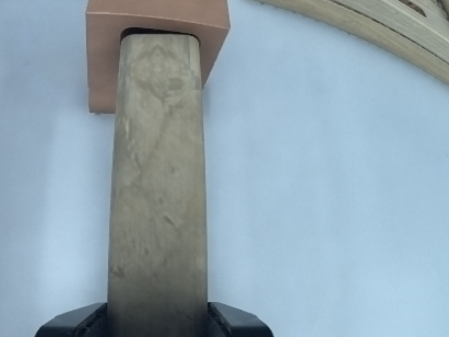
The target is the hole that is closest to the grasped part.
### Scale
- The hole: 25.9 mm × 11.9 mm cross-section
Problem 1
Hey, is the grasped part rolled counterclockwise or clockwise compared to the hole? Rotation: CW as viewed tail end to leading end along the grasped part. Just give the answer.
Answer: Counterclockwise

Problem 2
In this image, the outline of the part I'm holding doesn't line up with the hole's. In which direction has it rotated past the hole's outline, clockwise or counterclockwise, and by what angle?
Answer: Counterclockwise, 8.0°.

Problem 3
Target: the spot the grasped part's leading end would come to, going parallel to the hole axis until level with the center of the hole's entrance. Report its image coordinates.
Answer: (160, 41)

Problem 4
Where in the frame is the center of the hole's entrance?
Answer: (160, 42)

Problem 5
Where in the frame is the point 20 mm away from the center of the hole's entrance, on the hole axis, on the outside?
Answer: (158, 86)

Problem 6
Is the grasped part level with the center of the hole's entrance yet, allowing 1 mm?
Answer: Yes

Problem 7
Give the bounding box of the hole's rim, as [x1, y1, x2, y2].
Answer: [119, 27, 200, 57]

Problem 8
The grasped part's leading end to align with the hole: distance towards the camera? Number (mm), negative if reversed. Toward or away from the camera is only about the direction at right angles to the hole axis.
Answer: 0

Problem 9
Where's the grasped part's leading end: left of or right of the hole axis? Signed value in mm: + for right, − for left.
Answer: 0

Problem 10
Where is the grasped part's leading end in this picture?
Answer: (159, 43)

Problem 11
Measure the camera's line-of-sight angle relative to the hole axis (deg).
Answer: 44.1 degrees
